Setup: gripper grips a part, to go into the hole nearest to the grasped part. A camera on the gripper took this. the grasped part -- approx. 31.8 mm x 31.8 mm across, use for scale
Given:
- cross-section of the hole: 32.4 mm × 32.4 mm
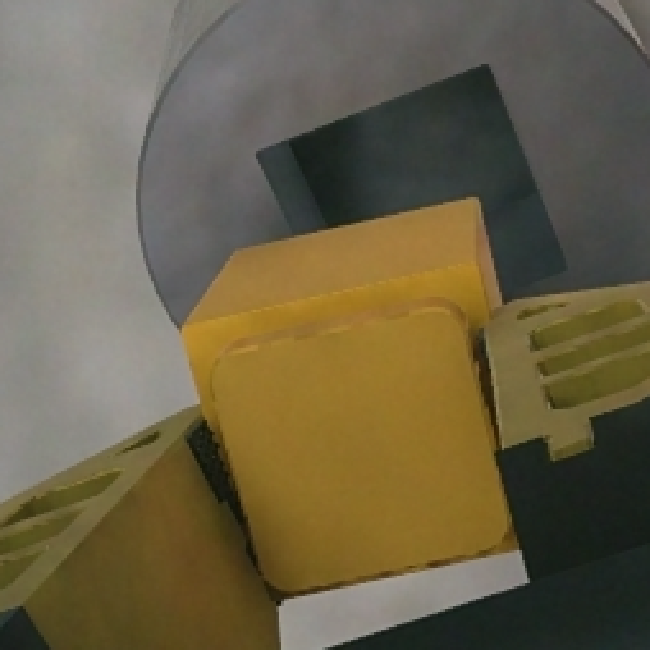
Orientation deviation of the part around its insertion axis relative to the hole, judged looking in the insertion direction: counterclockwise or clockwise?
clockwise
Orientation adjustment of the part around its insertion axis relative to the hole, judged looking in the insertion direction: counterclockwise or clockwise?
counterclockwise
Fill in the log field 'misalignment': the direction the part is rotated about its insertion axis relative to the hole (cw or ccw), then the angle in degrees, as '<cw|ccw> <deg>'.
cw 8.3
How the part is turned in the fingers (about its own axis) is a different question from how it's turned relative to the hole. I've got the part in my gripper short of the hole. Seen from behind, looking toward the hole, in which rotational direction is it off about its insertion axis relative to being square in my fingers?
Clockwise
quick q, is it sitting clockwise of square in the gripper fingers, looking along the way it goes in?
yes
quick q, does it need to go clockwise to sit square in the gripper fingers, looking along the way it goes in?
no
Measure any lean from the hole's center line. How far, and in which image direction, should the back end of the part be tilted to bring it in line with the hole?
4.0° to the right
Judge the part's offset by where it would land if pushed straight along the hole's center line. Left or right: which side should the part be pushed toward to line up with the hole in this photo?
right
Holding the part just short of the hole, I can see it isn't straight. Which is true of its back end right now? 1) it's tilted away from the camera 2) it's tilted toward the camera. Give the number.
2
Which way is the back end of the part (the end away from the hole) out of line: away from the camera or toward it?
Toward it
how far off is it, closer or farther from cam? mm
farther, 12 mm
